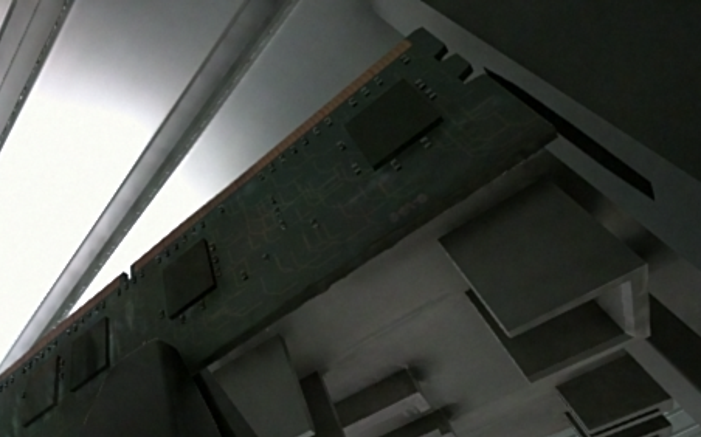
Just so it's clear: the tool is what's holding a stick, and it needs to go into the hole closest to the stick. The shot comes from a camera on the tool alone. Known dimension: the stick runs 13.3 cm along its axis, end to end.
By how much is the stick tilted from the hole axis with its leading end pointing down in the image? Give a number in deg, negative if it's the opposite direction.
1
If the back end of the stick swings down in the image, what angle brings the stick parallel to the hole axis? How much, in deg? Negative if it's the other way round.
1
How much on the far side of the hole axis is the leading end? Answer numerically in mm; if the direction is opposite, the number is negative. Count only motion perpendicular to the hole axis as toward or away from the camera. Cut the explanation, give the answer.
-3
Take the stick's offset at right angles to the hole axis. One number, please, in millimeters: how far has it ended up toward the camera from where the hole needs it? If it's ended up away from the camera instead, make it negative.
+3 mm
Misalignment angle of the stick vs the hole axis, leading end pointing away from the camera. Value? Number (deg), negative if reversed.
0
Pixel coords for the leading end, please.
(478, 71)
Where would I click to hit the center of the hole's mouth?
(554, 121)
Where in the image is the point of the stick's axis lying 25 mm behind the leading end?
(307, 199)
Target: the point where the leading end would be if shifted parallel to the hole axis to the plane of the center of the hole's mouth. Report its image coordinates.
(509, 46)
